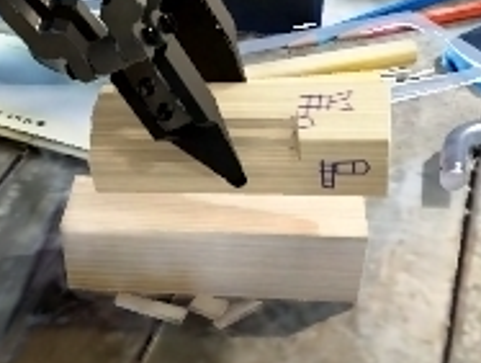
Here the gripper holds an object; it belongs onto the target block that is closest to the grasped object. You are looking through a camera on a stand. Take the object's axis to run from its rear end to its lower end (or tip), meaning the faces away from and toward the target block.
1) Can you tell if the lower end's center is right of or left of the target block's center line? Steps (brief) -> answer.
Lower end at [242, 165], target block at [214, 204]
Gap along the axis ≈ 17.8 mm
Pushed straight on, it lands at [240, 206]
Its miss has a component of 25.5 px right
Scale that way ≈ 2.76 px/mm
Offset = 25.5 / 2.76 = 9.2 mm
=> right

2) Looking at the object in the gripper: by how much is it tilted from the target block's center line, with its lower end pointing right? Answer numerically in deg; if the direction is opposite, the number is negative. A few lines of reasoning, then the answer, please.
Lower end at [242, 165]
20 mm back along its center line: [236, 120]
If it were straight, that would be at [244, 115]
The difference has a component of 7.8 px left
At about 2.98 px/mm, that's 7.8 / 2.98 = 2.6 mm
Its rear end leans asin(2.6 / 20) = 7° that way, so its lower end points right
=> 7

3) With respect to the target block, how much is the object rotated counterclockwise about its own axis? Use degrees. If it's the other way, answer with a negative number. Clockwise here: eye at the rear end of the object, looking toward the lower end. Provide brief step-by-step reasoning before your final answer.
Across its lower end, its midline runs from [105, 164] to [388, 167]
Matched to the target block, that would run from [102, 175] to [387, 155]
So it's rolled about 7° clockwise
=> -7

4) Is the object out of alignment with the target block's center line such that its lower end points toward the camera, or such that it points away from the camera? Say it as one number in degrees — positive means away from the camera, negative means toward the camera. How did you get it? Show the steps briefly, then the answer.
Lower end at [242, 165]
20 mm back along its center line: [236, 120]
If it were straight, that would be at [244, 115]
The difference has a component of 3.6 px toward the camera
At about 1.54 px/mm, that's 3.6 / 1.54 = 2.3 mm
Its rear end leans asin(2.3 / 20) = 7° that way, so its lower end points away from the camera
=> 7

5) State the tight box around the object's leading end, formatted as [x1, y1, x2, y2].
[95, 137, 389, 197]

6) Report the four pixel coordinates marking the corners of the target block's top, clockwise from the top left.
[73, 173], [362, 184], [369, 237], [59, 225]

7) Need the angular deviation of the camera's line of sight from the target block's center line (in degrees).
54°

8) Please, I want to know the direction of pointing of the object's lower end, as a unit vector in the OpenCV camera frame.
[0.14, 0.69, 0.71]
